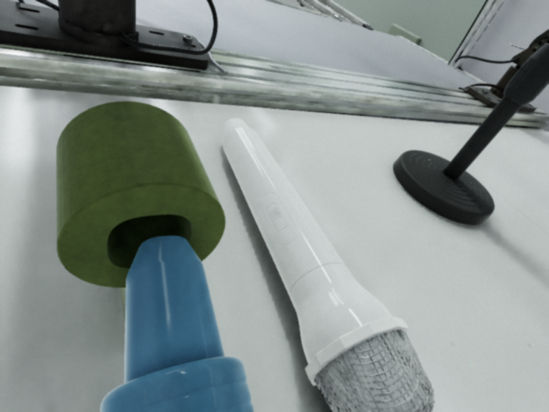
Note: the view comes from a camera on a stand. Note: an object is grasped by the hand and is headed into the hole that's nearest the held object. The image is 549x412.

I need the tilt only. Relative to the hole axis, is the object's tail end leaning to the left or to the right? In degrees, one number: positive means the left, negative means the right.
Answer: 7
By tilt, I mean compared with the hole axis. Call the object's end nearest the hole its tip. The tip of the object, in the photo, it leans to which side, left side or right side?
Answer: right
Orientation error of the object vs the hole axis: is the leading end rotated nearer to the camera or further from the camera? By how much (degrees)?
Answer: Nearer, 8 deg
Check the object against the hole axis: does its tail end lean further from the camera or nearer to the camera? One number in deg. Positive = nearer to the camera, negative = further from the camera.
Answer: -8
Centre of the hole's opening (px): (151, 242)
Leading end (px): (162, 249)
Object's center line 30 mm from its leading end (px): (174, 354)
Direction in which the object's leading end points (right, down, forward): [-0.28, -0.81, 0.52]
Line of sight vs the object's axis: 62 deg
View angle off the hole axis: 52 deg
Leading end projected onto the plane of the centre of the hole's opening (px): (160, 241)
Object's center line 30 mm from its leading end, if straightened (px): (188, 344)
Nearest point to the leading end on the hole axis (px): (153, 251)
